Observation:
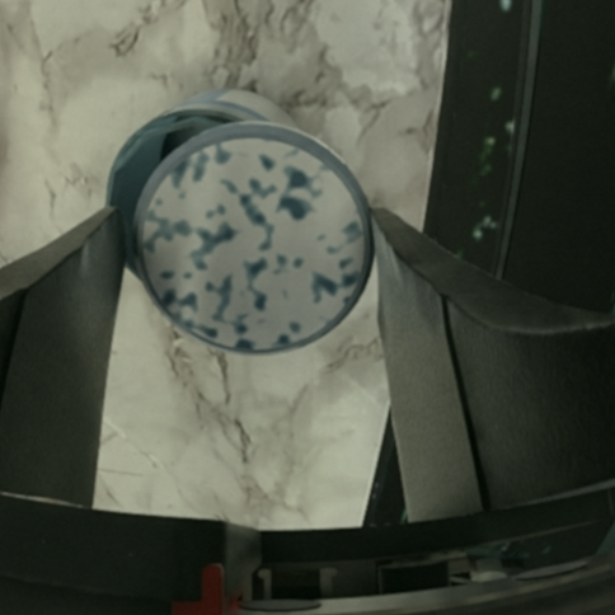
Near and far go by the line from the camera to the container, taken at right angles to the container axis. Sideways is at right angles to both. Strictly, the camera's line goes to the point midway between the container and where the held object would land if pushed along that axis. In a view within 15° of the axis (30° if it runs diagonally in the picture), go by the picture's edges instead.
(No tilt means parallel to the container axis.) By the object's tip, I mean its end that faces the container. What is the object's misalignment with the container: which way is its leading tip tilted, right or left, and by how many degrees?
Left, 2 degrees

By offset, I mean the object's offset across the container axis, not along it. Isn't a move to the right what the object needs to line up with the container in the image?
No

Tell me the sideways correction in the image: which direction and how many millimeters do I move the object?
Left, 16.9 mm

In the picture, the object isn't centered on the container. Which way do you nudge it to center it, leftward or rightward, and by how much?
Leftward, 16.9 mm

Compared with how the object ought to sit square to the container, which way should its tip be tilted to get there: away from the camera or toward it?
Toward it

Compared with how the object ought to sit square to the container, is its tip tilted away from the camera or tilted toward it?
Away from the camera
